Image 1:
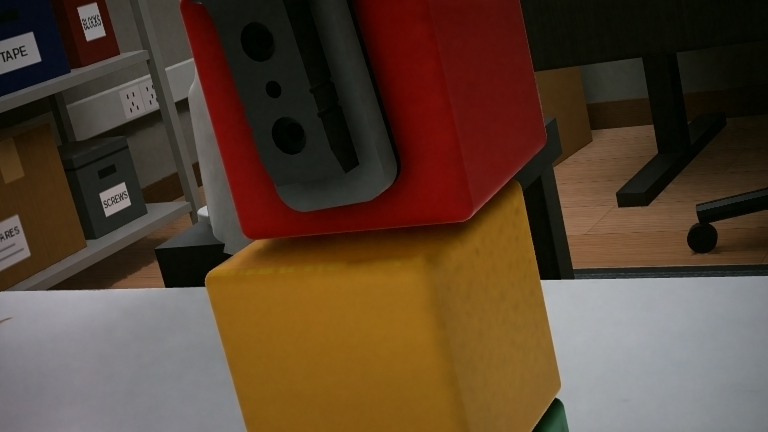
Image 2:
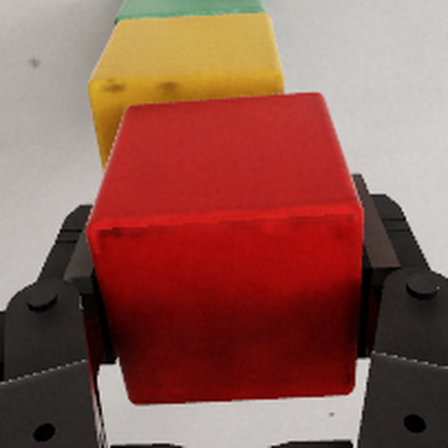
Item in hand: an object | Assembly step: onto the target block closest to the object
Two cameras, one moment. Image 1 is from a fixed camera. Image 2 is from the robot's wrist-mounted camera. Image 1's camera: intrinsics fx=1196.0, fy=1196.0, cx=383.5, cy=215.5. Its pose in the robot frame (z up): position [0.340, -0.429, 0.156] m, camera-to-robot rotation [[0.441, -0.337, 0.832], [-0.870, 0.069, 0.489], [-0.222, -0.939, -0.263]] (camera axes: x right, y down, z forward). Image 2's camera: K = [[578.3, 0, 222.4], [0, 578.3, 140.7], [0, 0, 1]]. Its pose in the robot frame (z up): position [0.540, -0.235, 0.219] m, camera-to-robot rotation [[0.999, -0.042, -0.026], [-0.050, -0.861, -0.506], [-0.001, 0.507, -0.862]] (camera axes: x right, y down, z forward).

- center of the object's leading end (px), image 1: [401, 193]
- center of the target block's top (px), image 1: [365, 222]
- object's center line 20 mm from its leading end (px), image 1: [378, 94]
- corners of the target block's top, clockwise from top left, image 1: [198, 274], [321, 192], [520, 174], [423, 261]
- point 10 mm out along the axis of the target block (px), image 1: [353, 172]
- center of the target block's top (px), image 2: [191, 163]
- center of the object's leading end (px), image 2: [231, 179]
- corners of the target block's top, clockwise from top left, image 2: [85, 84], [283, 75], [283, 232], [114, 238]
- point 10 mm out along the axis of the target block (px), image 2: [189, 186]
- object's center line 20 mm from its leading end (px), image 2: [231, 229]
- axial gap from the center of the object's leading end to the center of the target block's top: 2.2 mm
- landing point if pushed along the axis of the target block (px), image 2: [231, 174]
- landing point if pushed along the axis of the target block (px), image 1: [404, 204]
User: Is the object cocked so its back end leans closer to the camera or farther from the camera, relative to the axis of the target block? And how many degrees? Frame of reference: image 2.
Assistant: 0 deg
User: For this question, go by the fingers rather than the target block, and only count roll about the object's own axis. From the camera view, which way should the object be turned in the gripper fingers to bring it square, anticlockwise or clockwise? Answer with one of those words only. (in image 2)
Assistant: clockwise
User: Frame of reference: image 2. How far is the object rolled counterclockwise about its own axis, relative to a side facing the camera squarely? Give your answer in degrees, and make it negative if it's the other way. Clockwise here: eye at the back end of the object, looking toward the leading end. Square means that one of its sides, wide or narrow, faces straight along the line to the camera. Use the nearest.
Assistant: 4
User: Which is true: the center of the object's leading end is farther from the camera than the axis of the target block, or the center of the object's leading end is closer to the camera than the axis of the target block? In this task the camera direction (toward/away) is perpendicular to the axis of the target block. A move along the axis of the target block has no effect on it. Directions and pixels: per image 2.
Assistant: farther
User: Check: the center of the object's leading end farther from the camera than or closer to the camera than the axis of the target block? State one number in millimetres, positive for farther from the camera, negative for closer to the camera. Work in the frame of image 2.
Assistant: 2.8
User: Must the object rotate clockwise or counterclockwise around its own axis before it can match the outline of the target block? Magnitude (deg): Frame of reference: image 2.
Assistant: 2 deg clockwise
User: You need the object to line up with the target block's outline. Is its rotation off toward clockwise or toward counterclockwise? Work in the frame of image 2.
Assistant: It's off toward counterclockwise.
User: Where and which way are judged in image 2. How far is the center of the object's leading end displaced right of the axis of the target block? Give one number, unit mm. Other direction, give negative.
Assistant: 10.1
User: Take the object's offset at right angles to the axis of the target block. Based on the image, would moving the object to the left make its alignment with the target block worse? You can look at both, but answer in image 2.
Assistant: No
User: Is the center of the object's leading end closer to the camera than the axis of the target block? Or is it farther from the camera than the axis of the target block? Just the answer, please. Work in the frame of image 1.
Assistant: farther
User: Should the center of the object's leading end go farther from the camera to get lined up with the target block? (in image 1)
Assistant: no
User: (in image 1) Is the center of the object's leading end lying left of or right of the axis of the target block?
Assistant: right
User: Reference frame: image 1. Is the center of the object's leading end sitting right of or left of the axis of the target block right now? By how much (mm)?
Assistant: 8.1 mm right
